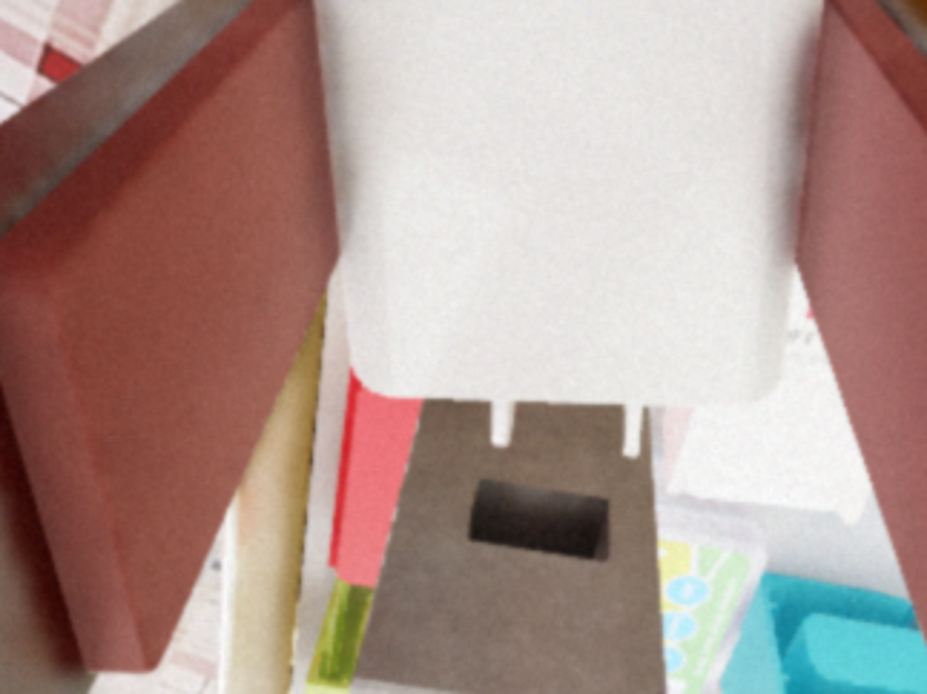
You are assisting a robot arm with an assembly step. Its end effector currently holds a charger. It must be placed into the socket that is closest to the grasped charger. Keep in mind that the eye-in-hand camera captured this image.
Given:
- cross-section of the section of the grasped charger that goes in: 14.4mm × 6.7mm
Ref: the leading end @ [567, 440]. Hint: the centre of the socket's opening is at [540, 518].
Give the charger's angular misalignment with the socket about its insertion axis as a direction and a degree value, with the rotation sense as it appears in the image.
clockwise 3 deg
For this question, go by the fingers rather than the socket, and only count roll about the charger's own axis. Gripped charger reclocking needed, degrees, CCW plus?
+3°
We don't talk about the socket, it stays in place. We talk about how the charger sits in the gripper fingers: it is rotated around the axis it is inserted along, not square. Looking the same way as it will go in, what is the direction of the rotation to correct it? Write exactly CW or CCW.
CCW
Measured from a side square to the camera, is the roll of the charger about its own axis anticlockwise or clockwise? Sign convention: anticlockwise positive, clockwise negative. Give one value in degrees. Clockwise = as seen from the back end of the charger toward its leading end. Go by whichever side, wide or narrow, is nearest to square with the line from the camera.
-5
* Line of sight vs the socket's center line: 40°
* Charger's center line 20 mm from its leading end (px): [567, 271]
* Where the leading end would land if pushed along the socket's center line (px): [538, 557]
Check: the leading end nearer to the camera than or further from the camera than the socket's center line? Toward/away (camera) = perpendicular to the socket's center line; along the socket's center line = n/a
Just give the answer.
Nearer
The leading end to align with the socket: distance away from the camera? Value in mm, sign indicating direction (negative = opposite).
4.6
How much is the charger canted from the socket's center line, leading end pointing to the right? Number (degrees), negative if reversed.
10
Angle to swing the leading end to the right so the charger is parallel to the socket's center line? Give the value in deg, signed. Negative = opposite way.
-10
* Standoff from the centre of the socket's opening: 16.7 mm
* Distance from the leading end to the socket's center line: 4.6 mm
